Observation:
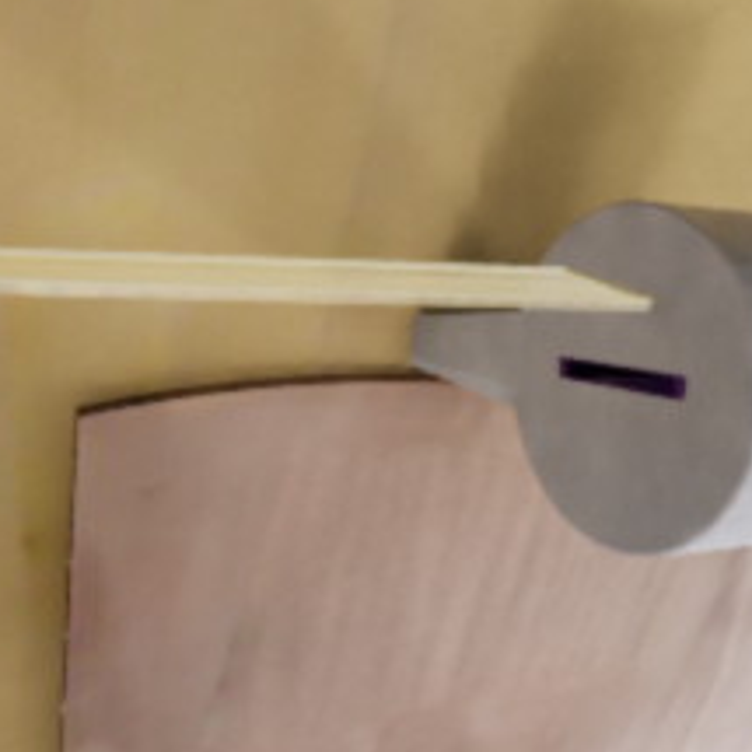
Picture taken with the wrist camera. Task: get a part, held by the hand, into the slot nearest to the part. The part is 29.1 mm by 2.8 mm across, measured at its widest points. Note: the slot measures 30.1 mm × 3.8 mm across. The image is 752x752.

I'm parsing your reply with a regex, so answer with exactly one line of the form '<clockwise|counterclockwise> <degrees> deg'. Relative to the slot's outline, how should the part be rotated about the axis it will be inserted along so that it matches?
counterclockwise 9.7 deg
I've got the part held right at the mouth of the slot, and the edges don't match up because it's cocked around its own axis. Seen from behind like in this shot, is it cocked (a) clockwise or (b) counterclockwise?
a
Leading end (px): (611,288)
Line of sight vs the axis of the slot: 47.4°
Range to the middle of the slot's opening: 19.8 cm
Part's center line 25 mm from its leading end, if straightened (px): (504,283)
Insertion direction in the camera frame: [0.89, 0.03, 0.46]
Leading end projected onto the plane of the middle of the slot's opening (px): (626,288)
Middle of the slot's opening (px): (617,376)
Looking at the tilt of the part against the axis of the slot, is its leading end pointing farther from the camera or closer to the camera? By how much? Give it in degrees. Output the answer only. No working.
10.9° closer
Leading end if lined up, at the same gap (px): (602,377)
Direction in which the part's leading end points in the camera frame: [0.96, 0.02, 0.28]
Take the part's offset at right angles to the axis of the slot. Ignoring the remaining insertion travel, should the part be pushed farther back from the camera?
Yes.
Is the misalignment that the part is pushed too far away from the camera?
No
